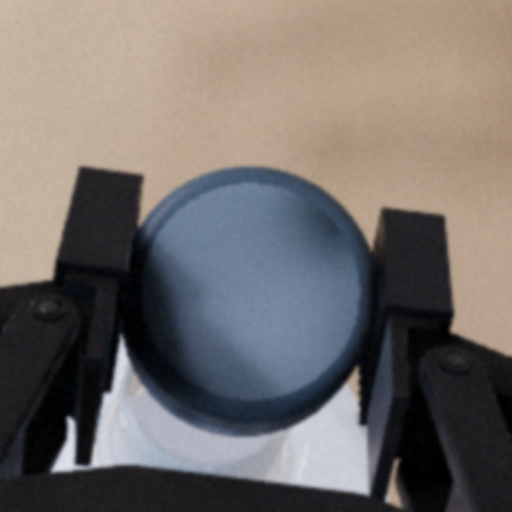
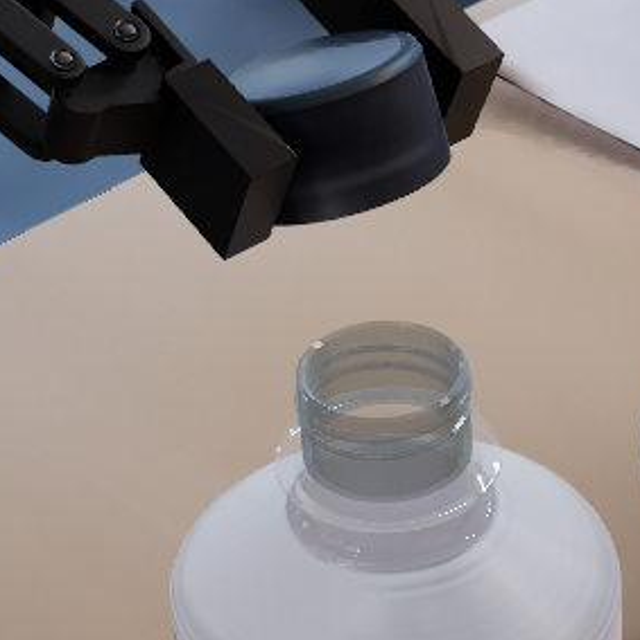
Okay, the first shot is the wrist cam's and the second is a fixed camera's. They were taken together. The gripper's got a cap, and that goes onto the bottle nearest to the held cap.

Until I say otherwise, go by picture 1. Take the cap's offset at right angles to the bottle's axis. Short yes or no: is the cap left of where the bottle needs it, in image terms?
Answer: No

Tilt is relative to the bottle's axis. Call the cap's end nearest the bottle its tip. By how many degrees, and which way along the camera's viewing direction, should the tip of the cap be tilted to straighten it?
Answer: 19° toward the camera

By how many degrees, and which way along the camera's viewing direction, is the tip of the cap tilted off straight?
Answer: 19° away from the camera

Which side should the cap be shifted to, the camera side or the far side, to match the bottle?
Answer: The far side, 3.3 mm.
